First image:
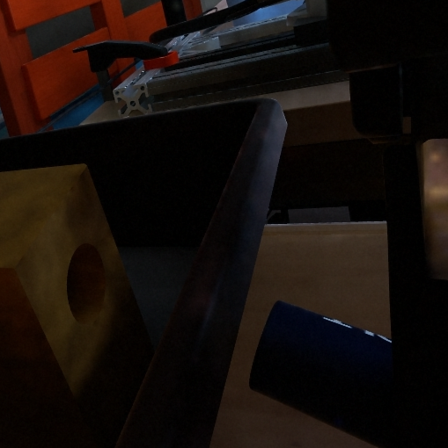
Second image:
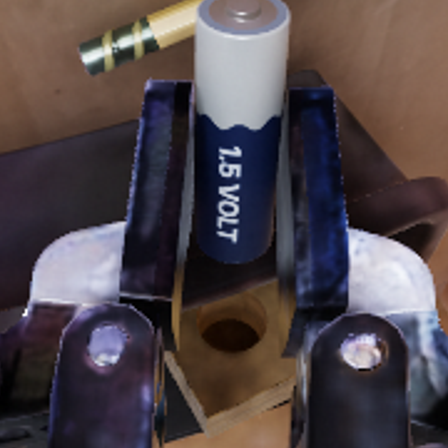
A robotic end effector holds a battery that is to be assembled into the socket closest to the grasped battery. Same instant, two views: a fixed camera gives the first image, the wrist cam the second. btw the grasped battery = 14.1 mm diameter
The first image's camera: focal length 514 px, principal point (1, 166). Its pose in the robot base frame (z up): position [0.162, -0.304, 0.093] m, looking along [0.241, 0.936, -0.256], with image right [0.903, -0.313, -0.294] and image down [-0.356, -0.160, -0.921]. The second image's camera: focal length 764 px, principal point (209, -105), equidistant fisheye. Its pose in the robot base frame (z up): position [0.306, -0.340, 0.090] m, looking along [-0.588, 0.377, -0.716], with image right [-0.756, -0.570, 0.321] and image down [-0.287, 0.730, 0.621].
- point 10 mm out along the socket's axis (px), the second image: (233, 306)

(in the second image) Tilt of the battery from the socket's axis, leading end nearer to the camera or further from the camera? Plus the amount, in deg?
19° nearer

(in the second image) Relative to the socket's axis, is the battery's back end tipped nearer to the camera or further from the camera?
further
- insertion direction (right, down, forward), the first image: [-0.79, 0.09, 0.60]
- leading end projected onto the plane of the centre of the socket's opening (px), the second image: (230, 287)
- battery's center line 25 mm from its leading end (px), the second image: (238, 135)
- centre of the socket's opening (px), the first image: (87, 284)
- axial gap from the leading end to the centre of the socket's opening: 28.8 mm
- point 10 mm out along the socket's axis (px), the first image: (138, 286)
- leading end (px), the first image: (263, 343)
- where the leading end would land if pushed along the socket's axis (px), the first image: (92, 324)
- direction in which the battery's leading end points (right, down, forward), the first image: [-0.78, -0.24, 0.58]
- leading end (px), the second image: (233, 236)

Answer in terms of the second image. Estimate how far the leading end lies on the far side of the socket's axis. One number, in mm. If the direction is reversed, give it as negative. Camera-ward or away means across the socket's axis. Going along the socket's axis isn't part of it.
+7.6
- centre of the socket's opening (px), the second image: (232, 320)
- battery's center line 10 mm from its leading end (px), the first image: (339, 374)
